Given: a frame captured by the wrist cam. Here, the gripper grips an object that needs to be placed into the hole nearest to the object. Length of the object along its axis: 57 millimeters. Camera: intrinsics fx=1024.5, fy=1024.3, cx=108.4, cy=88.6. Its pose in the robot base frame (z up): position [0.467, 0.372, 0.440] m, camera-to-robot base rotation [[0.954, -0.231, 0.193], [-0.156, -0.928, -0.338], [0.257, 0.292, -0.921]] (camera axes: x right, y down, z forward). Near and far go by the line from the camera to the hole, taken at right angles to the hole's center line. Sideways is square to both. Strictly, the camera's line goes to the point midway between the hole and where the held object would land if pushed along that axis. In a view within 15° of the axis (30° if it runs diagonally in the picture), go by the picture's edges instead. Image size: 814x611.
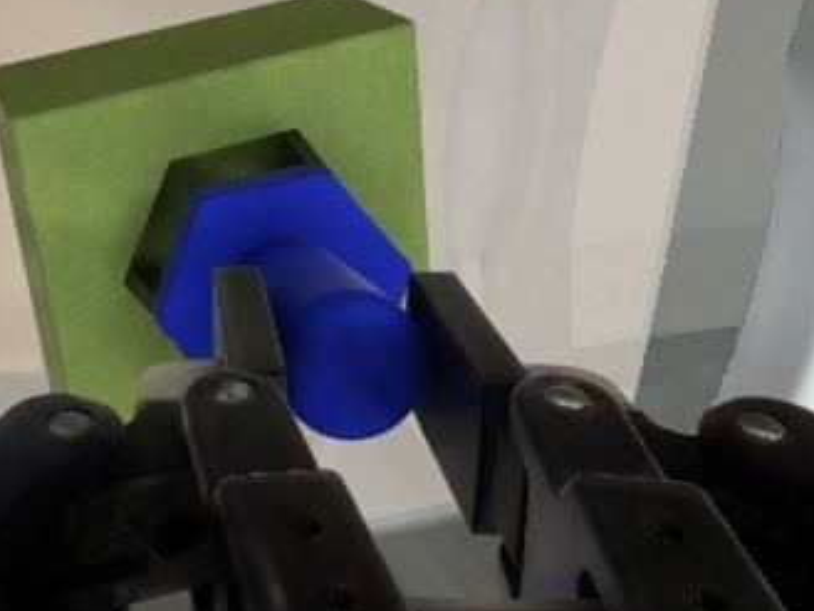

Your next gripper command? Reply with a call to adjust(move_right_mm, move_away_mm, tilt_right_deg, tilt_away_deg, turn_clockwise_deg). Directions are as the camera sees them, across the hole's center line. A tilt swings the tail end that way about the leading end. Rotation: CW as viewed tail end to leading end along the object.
adjust(0.5, -3.5, -1, 19, 0)
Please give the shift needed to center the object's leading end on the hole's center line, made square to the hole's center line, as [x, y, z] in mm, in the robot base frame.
[-1.3, 3.3, 0.0]
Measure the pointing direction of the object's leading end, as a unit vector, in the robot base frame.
[0.14, -0.28, -0.95]
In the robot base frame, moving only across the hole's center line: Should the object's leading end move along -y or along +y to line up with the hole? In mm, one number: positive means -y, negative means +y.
-3.3
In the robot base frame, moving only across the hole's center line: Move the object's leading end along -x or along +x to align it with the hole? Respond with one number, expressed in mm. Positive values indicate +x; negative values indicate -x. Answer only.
-1.3
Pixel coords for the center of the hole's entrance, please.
[247, 248]
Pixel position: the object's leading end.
[271, 280]
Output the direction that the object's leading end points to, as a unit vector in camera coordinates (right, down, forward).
[-0.06, -0.05, 1.00]
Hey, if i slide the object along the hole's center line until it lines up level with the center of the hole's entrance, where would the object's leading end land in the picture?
[254, 261]
